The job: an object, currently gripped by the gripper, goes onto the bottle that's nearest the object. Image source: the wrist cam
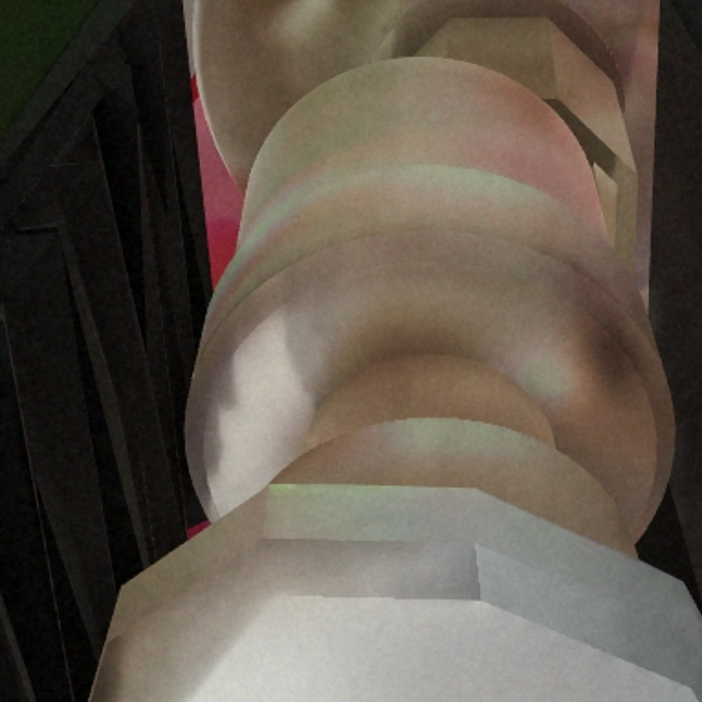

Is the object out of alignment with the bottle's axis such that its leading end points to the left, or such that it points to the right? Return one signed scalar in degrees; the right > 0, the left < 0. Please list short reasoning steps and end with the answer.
Leading end at (421, 226)
30 mm back along its center line: (414, 507)
If it were straight, that would be at (390, 477)
The difference has a component of 24.8 px to the right
At about 21.25 px/mm, that's 24.8 / 21.25 = 1.2 mm
Its back end leans asin(1.2 / 30) = 2° that way, so its leading end points to the left
Answer: -2
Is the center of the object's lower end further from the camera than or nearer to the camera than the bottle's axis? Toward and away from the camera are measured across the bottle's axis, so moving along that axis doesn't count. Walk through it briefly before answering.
Leading end at (421, 226), bottle at (499, 231)
Gap along the axis ≈ 3.3 mm
Pushed straight on, it lands at (423, 207)
Its miss has a component of 19.8 px nearer to the camera
Scale that way ≈ 13.39 px/mm
Offset = 19.8 / 13.39 = 1.5 mm
Answer: Nearer
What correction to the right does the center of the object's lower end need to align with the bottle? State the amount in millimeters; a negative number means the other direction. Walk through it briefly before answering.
Leading end at (421, 226), bottle at (499, 231)
Gap along the axis ≈ 3.3 mm
Pushed straight on, it lands at (423, 207)
Its miss has a component of 77.1 px to the left
Scale that way ≈ 14.52 px/mm
Offset = 77.1 / 14.52 = 5.3 mm
Answer: 5.3
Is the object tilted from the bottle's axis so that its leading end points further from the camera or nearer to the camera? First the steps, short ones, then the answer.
Leading end at (421, 226)
30 mm back along its center line: (414, 507)
If it were straight, that would be at (390, 477)
The difference has a component of 29.6 px further from the camera
At about 17.8 px/mm, that's 29.6 / 17.8 = 1.7 mm
Its back end leans asin(1.7 / 30) = 3° that way, so its leading end points nearer to the camera
Answer: Nearer
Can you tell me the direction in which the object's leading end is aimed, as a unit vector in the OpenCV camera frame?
[0.01, -0.47, 0.88]
